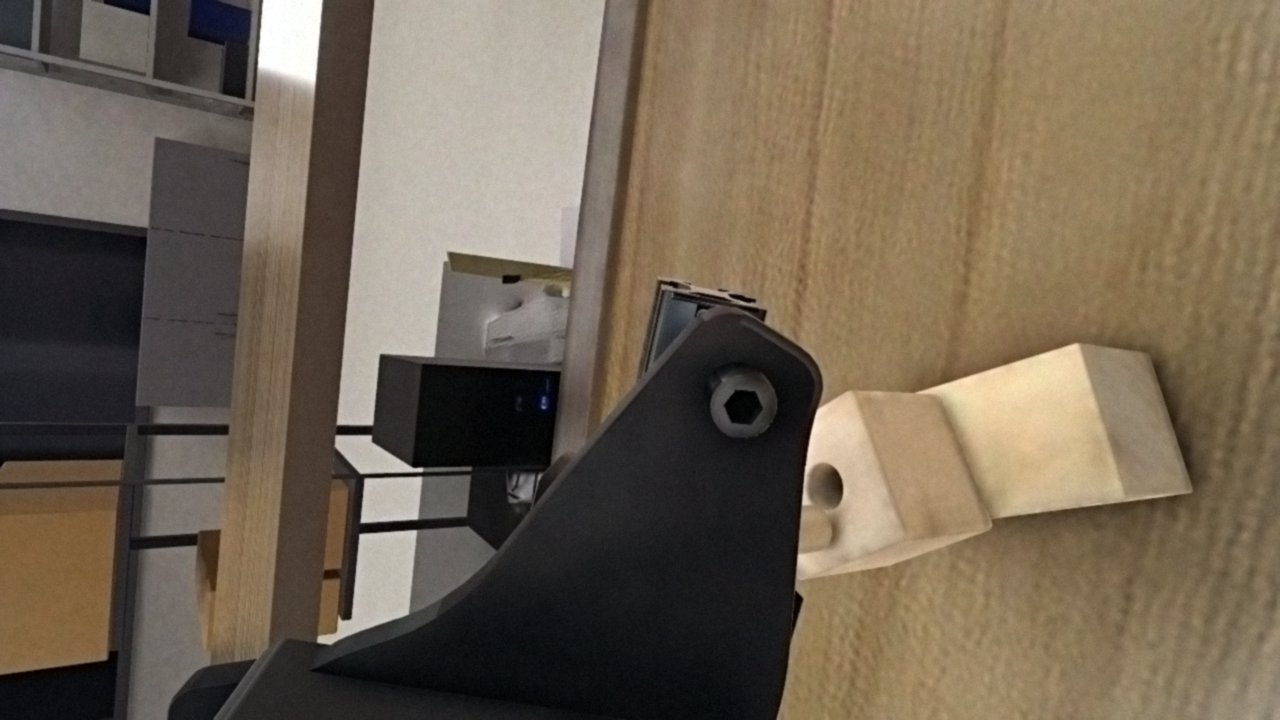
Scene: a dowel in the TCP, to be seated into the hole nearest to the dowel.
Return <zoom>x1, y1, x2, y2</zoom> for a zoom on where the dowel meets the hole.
<zoom>690, 390, 930, 630</zoom>
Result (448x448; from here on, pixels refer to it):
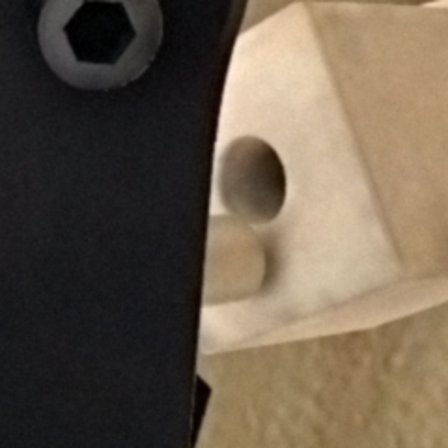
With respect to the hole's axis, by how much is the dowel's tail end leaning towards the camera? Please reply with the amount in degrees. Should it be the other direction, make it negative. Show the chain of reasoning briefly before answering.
If it were straight, the dowel would be seen about 43° from end-on
It's seen about 44° from end-on
Its tail end leans 44 - 43 = 1° away from the camera, so its leading end points towards the camera
Answer: -1
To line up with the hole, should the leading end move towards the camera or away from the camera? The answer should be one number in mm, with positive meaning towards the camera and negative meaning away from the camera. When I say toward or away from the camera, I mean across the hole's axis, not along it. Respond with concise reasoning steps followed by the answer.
Leading end at (233, 257), hole at (248, 181)
Gap along the axis ≈ 1.6 mm
Pushed straight in, it lands at (244, 256)
Its miss has a component of 14.0 px away from the camera
Scale that way ≈ 7.03 px/mm
Offset = 14.0 / 7.03 = 2.0 mm
Answer: 2.0
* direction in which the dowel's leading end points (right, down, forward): [0.83, 0.04, 0.56]
